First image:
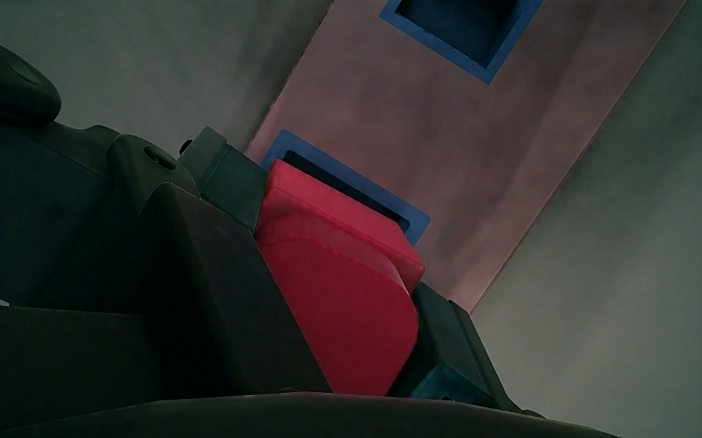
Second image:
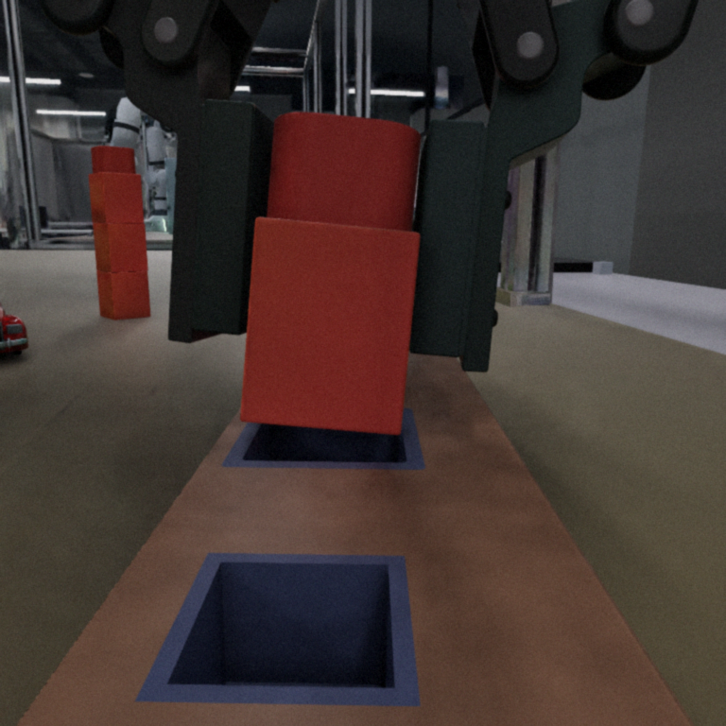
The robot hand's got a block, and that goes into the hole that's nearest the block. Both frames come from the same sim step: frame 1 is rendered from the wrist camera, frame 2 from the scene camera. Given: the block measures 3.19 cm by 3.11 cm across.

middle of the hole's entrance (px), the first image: (312, 245)
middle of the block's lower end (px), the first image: (303, 253)
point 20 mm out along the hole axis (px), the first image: (302, 274)
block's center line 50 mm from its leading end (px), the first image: (309, 325)
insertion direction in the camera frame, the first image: [0.06, -0.26, 0.96]
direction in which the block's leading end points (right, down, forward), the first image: [-0.07, -0.20, 0.98]
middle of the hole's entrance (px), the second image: (329, 433)
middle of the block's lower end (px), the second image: (323, 413)
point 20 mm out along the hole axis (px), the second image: (329, 344)
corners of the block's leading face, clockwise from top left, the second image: (262, 395), (389, 406), (401, 435), (239, 421)
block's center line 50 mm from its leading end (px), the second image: (344, 178)
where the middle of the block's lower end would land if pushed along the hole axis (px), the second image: (323, 434)
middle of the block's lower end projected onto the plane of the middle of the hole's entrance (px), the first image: (306, 246)
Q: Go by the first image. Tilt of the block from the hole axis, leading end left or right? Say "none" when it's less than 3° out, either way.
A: left
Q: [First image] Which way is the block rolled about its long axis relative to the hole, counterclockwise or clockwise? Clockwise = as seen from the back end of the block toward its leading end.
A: counterclockwise
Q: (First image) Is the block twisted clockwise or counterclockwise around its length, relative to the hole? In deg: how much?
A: counterclockwise, 2°
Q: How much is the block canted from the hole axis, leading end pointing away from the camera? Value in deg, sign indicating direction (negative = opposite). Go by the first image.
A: 6
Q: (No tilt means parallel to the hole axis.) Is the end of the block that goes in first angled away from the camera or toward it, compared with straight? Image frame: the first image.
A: away
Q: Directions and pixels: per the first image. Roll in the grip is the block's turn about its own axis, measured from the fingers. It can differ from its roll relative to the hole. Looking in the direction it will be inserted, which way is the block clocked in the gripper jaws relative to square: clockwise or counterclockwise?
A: Counterclockwise
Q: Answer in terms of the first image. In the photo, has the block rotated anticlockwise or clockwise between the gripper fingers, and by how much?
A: It has rotated 7° anticlockwise between the fingers.
